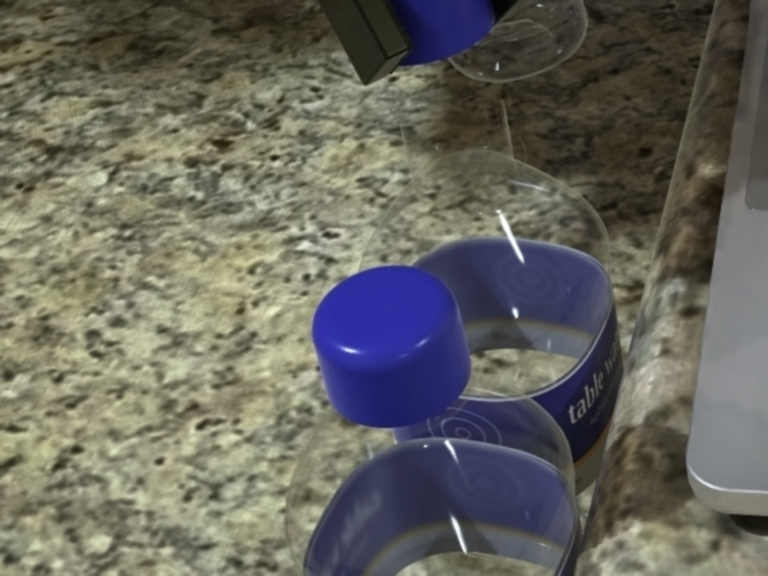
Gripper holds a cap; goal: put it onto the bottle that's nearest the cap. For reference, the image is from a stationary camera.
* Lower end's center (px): (429, 33)
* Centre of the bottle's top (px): (452, 115)
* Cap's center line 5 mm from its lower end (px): (424, 14)
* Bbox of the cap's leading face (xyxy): [364, 2, 495, 67]
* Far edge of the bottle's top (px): (446, 86)
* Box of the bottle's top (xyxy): [400, 84, 505, 148]
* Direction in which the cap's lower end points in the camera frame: [0.24, 0.81, 0.54]
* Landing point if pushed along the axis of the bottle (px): (444, 108)

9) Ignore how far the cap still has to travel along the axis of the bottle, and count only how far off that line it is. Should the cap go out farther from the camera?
No

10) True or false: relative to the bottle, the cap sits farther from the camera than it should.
True

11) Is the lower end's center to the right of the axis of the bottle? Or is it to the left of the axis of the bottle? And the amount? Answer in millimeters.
2 mm left

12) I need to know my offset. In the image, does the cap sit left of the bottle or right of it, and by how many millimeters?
Left of it, 2 mm

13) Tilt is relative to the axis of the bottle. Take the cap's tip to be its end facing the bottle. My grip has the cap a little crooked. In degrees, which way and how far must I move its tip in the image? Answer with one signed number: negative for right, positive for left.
3°

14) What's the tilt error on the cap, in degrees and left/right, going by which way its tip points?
3° right

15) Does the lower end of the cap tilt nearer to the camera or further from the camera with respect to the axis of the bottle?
Nearer

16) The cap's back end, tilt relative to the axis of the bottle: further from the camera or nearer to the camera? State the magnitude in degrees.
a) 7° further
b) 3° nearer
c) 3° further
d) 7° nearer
a
